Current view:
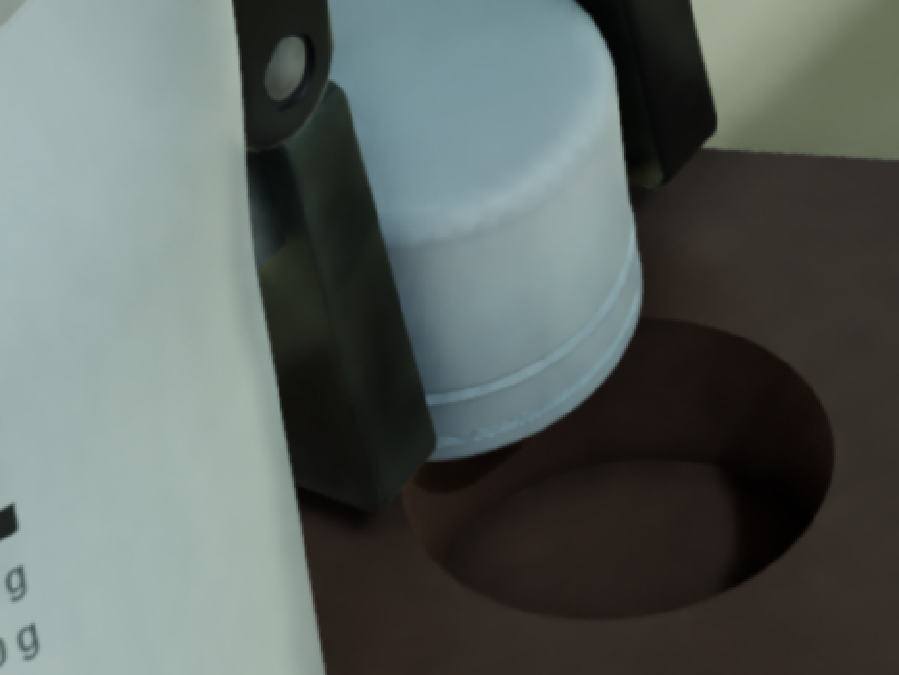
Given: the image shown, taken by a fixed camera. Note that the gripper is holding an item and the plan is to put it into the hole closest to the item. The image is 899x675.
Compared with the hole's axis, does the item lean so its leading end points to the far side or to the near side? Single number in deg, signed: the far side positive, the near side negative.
5
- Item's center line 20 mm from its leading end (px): (404, 121)
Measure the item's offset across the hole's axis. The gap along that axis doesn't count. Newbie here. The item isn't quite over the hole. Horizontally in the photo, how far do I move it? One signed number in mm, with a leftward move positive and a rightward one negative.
-11.7 mm
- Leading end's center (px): (437, 310)
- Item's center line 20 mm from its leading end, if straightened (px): (408, 104)
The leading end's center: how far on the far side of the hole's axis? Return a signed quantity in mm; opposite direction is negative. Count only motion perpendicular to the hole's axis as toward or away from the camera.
18.2
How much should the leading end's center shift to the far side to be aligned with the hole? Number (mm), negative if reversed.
-18.2
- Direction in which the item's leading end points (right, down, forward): [0.16, 0.64, 0.76]
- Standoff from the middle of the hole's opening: 1.5 mm
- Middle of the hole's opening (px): (616, 465)
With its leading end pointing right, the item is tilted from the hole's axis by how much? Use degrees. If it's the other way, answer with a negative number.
1
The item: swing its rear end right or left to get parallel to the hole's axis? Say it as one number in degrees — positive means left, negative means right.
-1
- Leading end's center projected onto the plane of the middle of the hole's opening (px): (439, 325)
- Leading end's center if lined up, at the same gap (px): (614, 450)
